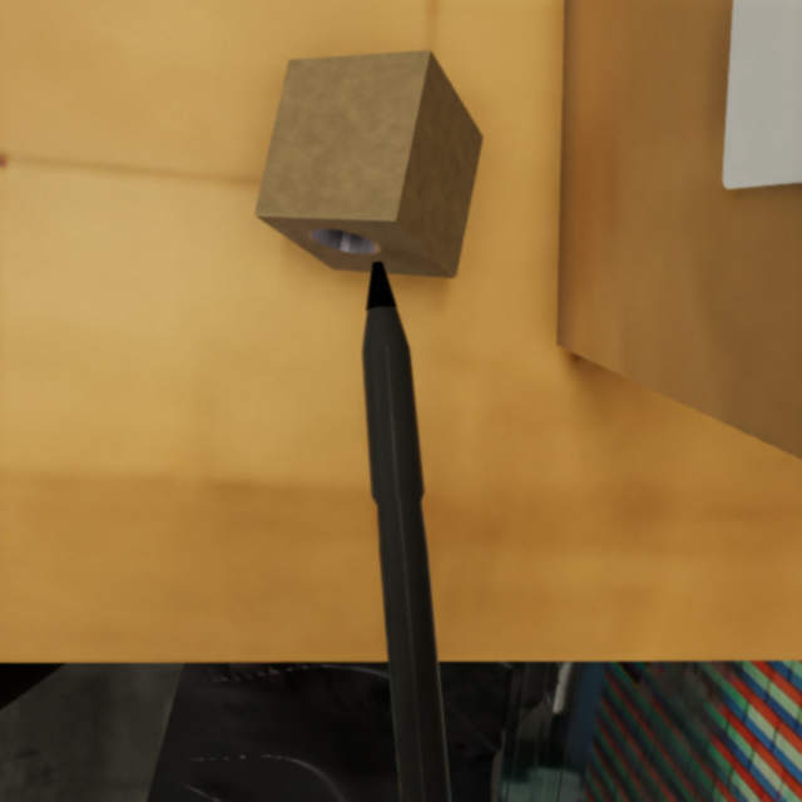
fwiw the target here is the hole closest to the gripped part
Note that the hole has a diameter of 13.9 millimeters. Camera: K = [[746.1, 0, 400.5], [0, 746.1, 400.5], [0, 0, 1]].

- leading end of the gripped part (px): (377, 262)
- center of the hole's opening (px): (343, 241)
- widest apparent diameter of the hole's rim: 68 px
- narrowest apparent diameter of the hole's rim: 20 px
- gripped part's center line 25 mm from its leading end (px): (388, 383)
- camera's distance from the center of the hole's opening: 15.8 cm
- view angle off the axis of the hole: 73.3°
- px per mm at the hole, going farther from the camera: 1.4
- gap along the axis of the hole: 0.31 cm
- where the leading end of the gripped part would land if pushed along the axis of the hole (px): (380, 248)
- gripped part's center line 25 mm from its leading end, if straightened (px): (353, 380)
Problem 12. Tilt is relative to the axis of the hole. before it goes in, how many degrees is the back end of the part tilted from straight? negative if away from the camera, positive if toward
-1.7°
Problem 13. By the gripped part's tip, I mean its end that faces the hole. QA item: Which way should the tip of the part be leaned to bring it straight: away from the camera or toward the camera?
The tip should be leaned 1.7° away from the camera.
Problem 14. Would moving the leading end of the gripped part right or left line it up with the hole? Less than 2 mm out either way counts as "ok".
left
